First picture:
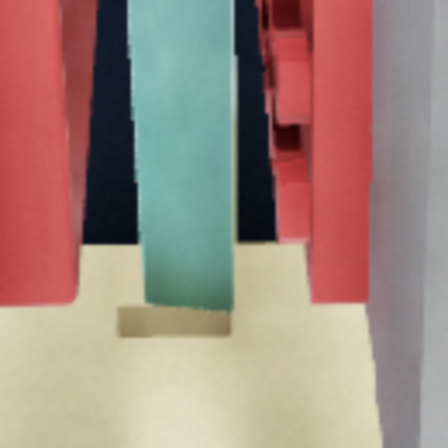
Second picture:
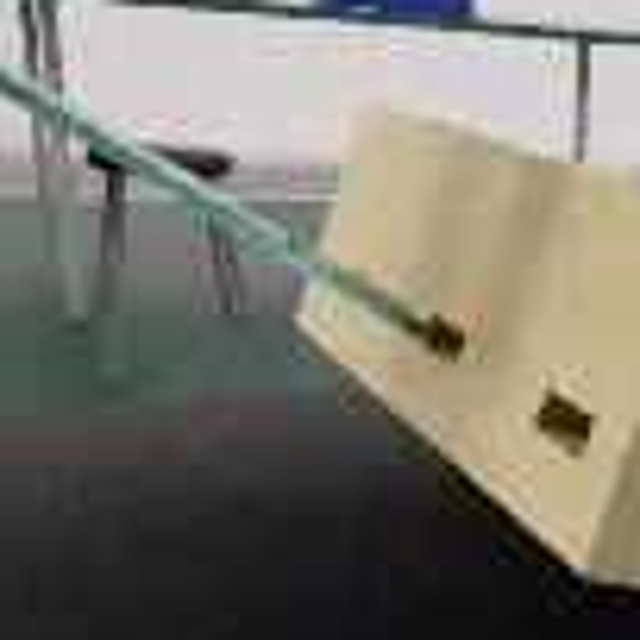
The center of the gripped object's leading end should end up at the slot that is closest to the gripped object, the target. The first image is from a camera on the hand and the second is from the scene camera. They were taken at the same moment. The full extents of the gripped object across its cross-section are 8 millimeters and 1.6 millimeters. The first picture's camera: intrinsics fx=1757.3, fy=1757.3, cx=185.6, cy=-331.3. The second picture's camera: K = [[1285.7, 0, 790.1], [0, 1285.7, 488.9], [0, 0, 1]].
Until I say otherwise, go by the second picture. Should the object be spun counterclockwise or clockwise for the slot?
Counterclockwise

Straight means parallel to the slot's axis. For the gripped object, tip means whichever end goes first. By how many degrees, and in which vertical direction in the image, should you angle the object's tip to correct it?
14.6° up

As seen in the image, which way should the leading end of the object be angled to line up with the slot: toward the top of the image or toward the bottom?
top

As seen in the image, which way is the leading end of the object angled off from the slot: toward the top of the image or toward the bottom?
bottom

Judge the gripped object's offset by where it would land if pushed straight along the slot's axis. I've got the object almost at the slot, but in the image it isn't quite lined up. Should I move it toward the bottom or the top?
bottom

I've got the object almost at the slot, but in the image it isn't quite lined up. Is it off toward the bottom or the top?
top

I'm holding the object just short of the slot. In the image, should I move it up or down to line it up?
down

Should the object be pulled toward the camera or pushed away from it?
pulled

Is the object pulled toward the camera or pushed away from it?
pushed
